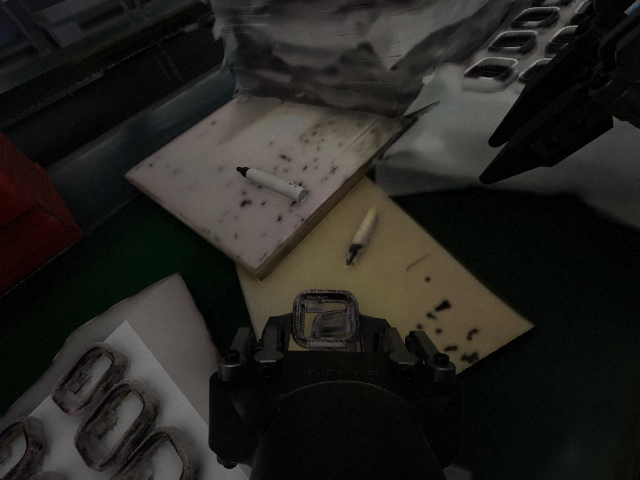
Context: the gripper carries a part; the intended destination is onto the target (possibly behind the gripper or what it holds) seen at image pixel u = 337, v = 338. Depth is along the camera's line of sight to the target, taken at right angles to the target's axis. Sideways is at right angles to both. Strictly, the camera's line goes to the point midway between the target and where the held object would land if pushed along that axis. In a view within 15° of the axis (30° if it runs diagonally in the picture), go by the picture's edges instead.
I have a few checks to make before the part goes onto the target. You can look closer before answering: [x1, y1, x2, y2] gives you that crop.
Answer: [250, 270, 420, 440]
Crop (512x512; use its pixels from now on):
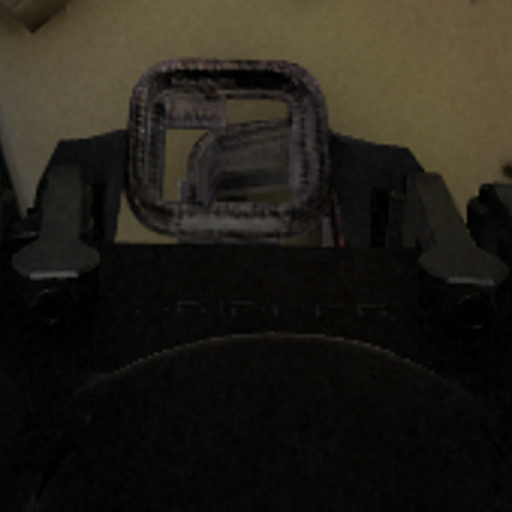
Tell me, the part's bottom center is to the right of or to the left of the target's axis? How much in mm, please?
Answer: 1.5 mm left
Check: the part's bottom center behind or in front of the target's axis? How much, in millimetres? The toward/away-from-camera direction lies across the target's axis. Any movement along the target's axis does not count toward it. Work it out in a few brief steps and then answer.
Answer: Bottom at (227, 153), target at (262, 206)
Gap along the axis ≈ 10.8 mm
Pushed straight on, it lands at (237, 171)
Its miss has a component of 42.3 px away from the viewer
Scale that way ≈ 3.67 px/mm
Offset = 42.3 / 3.67 = 11.5 mm
Answer: 11.5 mm behind
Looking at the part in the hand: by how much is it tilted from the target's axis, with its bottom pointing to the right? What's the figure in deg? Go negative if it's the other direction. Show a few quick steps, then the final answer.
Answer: Bottom at (227, 153)
10 mm back along its center line: (229, 136)
If it were straight, that would be at (217, 135)
The difference has a component of 10.1 px to the right
At about 4.17 px/mm, that's 10.1 / 4.17 = 2.4 mm
Its tail end leans asin(2.4 / 10) = 14° that way, so its bottom points to the left
Answer: -14
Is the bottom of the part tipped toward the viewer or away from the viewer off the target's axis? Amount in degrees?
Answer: 8 degrees away
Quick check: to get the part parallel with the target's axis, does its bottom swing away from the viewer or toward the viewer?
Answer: toward
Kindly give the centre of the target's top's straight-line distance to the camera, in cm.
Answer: 23.7 cm
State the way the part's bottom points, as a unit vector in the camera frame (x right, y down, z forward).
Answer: [-0.03, 0.64, 0.77]
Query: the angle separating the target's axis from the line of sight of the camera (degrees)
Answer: 25
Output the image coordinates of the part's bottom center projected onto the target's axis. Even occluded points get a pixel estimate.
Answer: (253, 188)
